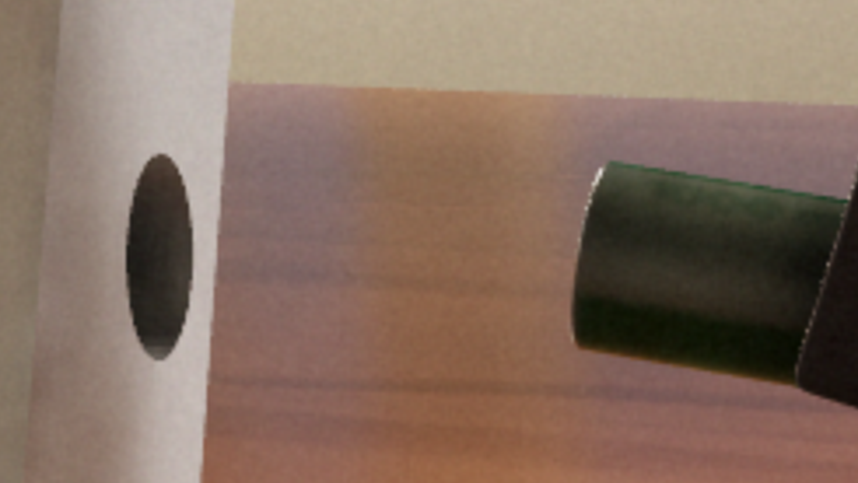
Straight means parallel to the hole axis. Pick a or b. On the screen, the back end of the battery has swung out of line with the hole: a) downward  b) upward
a
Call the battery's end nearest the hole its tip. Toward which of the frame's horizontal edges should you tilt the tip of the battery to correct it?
Toward the bottom edge
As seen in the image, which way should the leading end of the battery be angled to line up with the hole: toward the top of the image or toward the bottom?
bottom
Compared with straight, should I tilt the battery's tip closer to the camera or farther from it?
Farther from the camera.
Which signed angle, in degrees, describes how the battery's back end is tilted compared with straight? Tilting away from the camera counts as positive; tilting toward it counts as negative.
+3°
